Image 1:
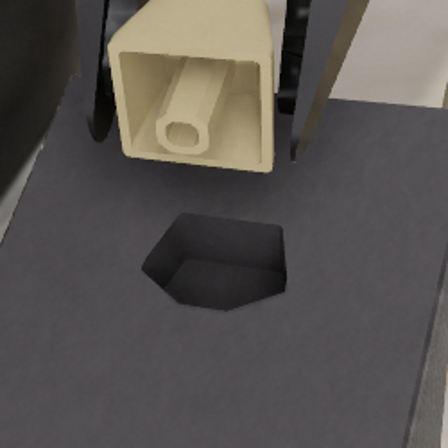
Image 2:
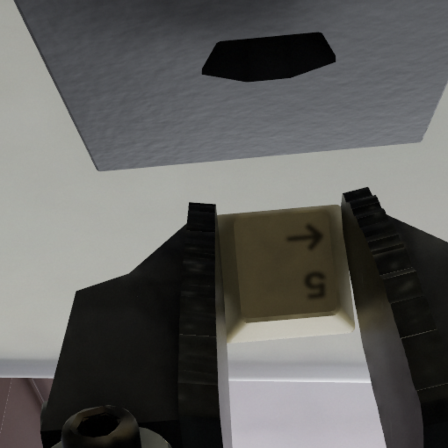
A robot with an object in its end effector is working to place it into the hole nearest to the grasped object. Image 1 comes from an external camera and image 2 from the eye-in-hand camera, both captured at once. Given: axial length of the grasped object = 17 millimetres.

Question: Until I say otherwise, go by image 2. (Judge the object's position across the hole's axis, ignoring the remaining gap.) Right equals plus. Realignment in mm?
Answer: 1 mm
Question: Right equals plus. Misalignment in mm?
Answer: -1 mm
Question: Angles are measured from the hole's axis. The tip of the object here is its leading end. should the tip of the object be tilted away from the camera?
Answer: no
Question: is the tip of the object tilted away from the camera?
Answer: yes
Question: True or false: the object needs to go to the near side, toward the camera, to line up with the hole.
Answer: False
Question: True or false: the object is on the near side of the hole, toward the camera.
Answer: True
